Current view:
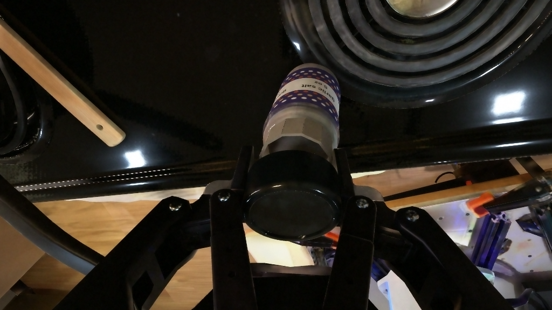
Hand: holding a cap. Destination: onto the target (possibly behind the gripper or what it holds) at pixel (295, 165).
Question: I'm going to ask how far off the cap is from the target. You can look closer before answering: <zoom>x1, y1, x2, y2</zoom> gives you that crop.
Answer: <zoom>250, 110, 390, 250</zoom>
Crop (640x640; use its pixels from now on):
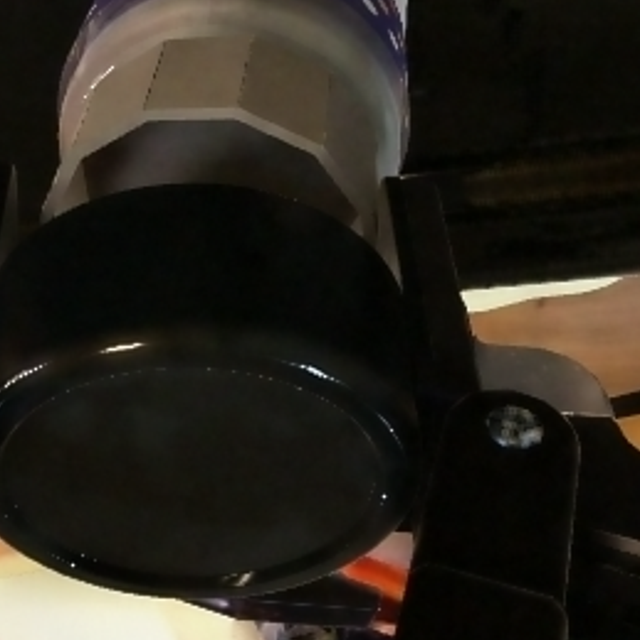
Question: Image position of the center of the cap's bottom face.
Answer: (197, 325)
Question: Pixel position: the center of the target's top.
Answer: (206, 252)
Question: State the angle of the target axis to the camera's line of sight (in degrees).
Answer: 37
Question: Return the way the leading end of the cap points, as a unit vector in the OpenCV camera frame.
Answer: [0.07, -0.70, 0.71]
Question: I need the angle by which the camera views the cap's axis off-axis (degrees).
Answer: 49
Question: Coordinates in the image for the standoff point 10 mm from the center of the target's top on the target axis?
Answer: (195, 305)
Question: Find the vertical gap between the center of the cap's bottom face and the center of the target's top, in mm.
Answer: 12.8
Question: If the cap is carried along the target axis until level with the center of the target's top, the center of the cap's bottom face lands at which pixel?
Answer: (211, 256)
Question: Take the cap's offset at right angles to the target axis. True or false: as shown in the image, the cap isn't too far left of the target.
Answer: True
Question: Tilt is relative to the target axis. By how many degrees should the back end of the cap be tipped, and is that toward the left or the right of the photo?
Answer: 7°, toward the left.
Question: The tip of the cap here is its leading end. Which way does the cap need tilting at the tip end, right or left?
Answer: Right
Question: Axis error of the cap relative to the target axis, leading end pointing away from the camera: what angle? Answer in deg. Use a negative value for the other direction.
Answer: -9
